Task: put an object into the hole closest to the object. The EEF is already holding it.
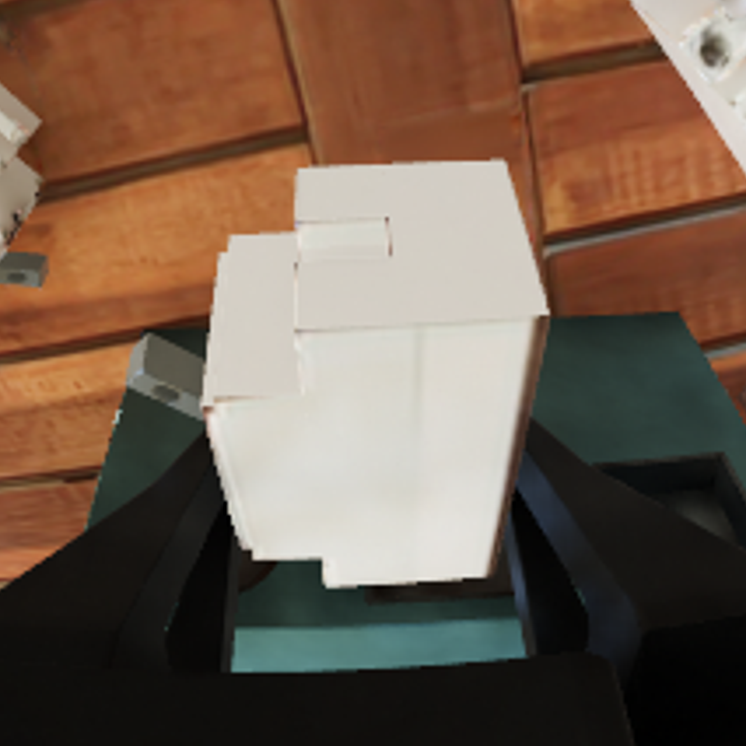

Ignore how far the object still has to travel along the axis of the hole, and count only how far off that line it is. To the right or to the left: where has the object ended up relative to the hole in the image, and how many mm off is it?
To the left, 9.6 mm

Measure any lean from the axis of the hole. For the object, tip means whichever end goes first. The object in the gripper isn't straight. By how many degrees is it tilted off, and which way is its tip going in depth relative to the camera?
15.9°, tip away from the camera

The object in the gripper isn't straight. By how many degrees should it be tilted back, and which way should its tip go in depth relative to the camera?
15.9°, tip toward the camera

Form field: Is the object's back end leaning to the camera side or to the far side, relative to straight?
The back end leans 15.9° to the camera side.

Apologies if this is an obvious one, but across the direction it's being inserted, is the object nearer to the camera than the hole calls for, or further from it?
nearer
